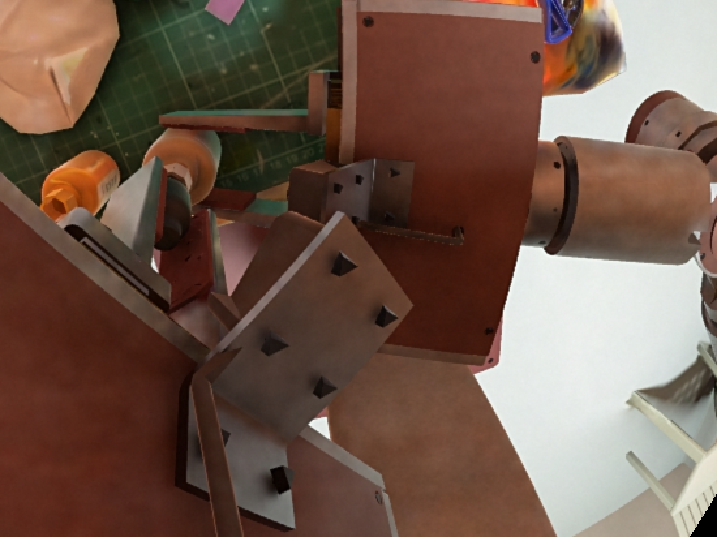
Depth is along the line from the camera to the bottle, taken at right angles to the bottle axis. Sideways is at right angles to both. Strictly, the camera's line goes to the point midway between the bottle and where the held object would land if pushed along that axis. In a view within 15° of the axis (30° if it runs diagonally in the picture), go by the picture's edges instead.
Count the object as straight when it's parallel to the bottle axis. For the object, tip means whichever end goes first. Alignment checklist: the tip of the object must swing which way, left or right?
right

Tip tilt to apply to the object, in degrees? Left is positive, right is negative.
-12°

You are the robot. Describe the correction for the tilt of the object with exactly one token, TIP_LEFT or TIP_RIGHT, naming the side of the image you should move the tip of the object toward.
TIP_RIGHT

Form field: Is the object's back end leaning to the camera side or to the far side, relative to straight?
The back end leans 3° to the far side.

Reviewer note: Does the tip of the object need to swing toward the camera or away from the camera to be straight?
The tip needs to swing 3° away from the camera.

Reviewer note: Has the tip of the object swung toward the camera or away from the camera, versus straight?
The tip has swung 3° toward the camera.
